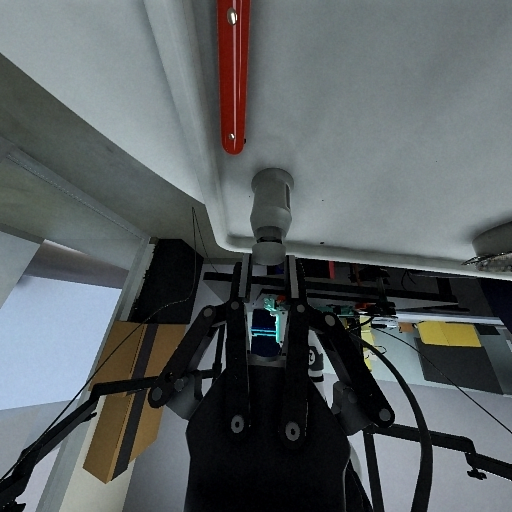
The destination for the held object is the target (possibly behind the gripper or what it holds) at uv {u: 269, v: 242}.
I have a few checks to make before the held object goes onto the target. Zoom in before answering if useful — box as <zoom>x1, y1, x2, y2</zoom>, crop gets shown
<zoom>220, 180, 320, 280</zoom>
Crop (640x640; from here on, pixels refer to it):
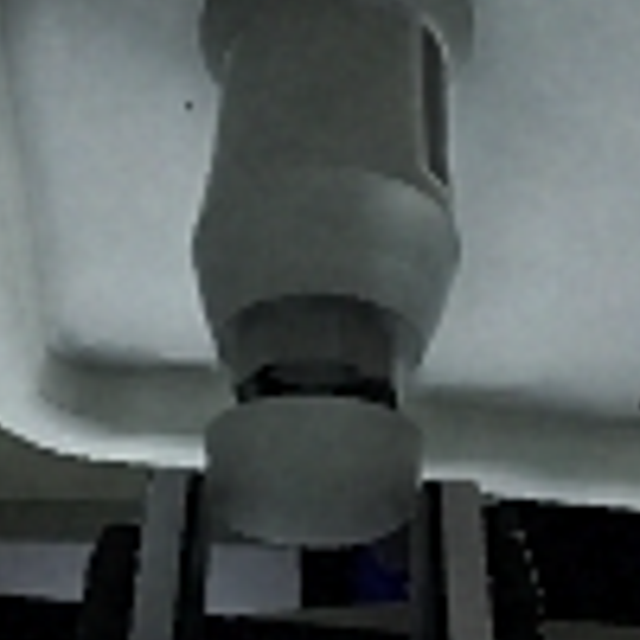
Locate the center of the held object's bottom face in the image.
(313, 445)
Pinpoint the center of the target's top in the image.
(317, 400)
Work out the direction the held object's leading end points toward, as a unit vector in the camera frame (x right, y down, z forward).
[0.06, -0.92, 0.38]
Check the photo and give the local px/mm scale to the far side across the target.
3.3
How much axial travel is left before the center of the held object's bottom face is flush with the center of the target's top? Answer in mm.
9 mm
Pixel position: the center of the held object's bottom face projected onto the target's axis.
(314, 455)
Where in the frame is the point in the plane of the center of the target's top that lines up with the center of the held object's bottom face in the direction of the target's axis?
(316, 389)
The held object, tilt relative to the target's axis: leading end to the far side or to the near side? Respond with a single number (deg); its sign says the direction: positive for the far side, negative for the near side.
0
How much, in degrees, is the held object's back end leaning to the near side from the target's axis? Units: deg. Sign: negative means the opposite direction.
0
